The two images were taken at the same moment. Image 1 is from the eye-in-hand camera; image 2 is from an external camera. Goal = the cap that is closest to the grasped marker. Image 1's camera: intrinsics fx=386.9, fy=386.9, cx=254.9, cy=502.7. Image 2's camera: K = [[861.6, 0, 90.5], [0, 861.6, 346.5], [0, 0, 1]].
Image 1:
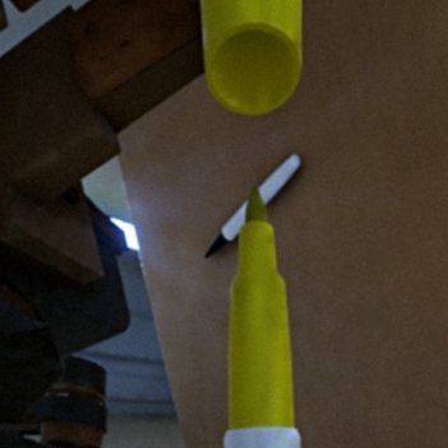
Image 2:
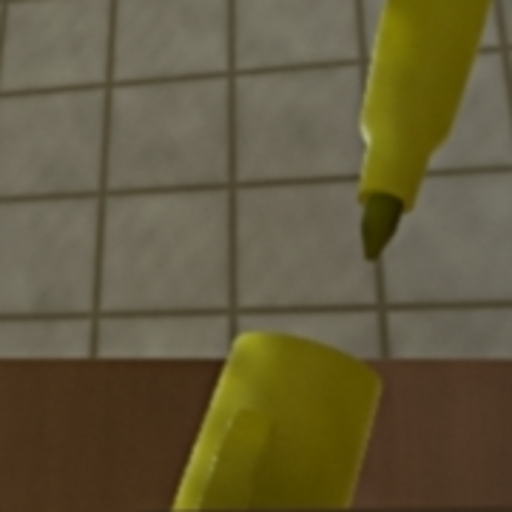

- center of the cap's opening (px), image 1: (252,74)
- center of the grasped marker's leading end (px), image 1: (255,189)
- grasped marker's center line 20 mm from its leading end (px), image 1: (258,326)
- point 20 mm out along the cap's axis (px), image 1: (257,232)
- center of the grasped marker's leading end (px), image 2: (370,258)
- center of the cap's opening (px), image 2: (305,365)
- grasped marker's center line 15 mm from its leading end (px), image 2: (406,120)
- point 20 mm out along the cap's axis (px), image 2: (367,173)
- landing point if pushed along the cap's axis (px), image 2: (332,380)
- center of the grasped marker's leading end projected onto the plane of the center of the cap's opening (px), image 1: (252,95)

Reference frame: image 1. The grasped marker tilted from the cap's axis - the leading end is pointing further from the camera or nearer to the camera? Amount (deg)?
3 degrees further

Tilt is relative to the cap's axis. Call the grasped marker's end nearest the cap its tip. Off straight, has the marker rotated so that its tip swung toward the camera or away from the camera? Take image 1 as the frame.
Away from the camera

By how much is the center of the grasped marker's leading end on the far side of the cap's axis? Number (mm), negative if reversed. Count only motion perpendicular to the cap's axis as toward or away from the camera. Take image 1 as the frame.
3.2

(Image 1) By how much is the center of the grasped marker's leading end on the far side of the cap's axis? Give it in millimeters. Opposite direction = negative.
3.2
